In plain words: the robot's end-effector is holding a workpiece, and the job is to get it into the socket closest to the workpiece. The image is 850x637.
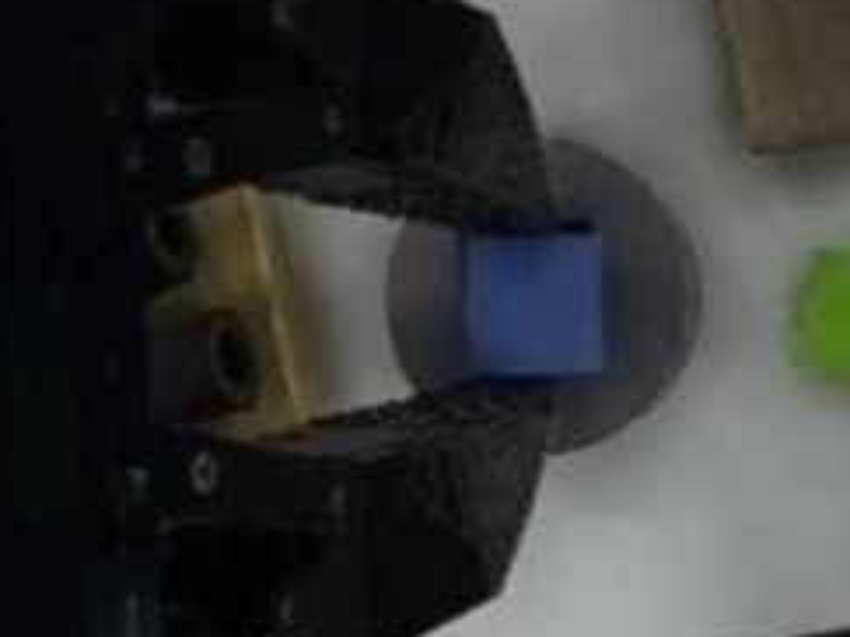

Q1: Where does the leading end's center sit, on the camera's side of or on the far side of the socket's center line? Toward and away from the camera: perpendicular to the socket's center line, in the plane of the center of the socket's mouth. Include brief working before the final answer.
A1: Leading end at (538, 305), socket at (530, 296)
Gap along the axis ≈ 6.8 mm
Pushed straight in, it lands at (547, 305)
Its miss has a component of 18.0 px towards the camera
Scale that way ≈ 5.0 px/mm
Offset = 18.0 / 5.0 = 3.6 mm
Final answer: Camera's side

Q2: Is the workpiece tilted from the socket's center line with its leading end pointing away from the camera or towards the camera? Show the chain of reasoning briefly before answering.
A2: If it were straight, the workpiece would be seen about 15° from end-on
It's seen about 4° from end-on
Its back end leans 15 - 4 = 11° towards the camera, so its leading end points away from the camera
Final answer: Away

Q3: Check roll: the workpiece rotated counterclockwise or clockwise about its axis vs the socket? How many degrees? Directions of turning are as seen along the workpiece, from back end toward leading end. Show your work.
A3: Across its leading end, its midline runs from (537, 240) to (540, 370)
Matched to the socket, that would run from (531, 240) to (546, 370)
So it's rolled about 5° clockwise
Final answer: Clockwise, 5°

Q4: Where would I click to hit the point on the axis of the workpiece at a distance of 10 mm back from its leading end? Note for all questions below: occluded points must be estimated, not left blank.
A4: (534, 305)

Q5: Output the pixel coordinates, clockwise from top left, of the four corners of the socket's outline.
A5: (457, 236), (590, 217), (606, 359), (472, 375)

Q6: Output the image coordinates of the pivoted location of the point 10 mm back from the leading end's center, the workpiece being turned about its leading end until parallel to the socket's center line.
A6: (523, 305)
